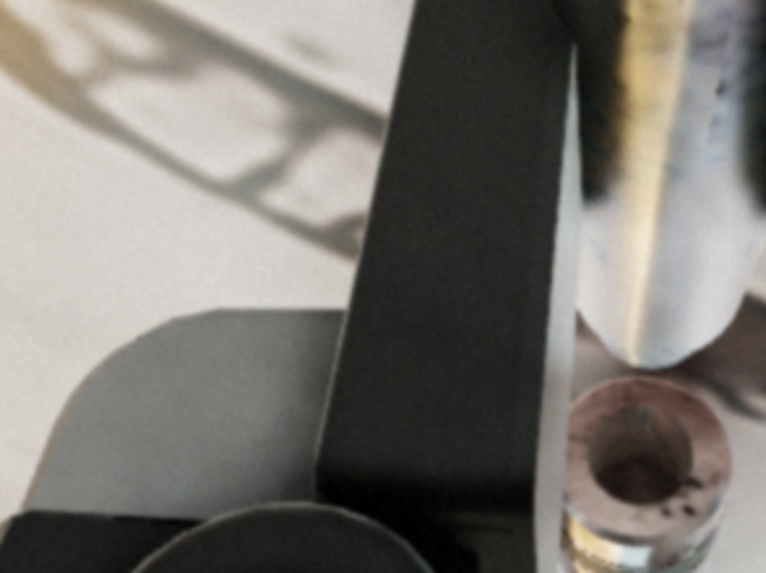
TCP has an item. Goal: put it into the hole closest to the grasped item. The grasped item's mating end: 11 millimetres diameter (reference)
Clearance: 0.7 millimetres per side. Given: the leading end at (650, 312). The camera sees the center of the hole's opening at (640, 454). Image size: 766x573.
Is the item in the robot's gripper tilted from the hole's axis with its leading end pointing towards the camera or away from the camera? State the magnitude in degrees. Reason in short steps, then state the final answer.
If it were straight, the item would be seen about 31° from end-on
It's seen about 15° from end-on
Its rear end leans 31 - 15 = 16° towards the camera, so its leading end points away from the camera
=> 16° away
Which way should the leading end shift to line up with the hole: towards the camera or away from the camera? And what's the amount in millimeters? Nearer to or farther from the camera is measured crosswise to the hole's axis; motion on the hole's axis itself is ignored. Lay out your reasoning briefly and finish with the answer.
Leading end at (650, 312), hole at (640, 454)
Gap along the axis ≈ 34.5 mm
Pushed straight in, it lands at (637, 466)
Its miss has a component of 11.8 px towards the camera
Scale that way ≈ 7.9 px/mm
Offset = 11.8 / 7.9 = 1.5 mm
=> 1.5 mm away
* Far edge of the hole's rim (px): (644, 406)
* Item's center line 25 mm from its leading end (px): (663, 231)
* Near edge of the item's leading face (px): (645, 368)
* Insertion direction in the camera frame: [-0.02, 0.62, 0.79]
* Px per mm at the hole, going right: 8.5
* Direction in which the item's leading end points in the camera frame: [-0.01, 0.36, 0.93]
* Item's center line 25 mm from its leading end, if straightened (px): (665, 150)
